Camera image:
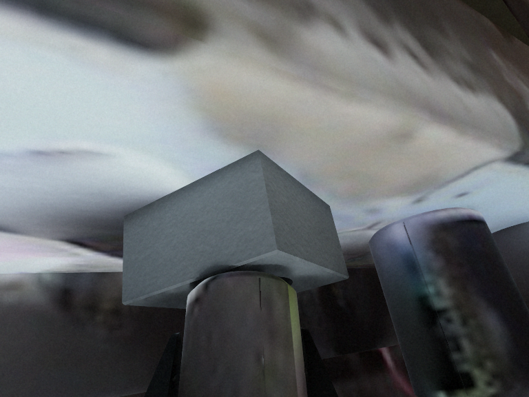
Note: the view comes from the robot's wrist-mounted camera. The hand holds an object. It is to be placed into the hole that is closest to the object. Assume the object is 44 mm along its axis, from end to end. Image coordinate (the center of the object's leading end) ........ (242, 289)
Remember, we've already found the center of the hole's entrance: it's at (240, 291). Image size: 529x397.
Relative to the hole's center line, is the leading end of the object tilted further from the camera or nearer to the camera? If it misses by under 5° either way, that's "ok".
further
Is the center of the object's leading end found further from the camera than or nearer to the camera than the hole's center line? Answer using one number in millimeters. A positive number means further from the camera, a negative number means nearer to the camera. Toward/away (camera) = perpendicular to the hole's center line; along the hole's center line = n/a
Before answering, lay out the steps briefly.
Leading end at (242, 289), hole at (240, 291)
Gap along the axis ≈ 2.9 mm
Pushed straight in, it lands at (240, 277)
Its miss has a component of 13.8 px nearer to the camera
Scale that way ≈ 0.83 px/mm
Offset = 13.8 / 0.83 = 16.6 mm
Final answer: -16.6
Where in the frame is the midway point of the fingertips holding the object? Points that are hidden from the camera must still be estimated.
(242, 335)
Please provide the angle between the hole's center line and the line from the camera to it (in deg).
78
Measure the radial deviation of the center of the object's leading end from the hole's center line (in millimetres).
16.5
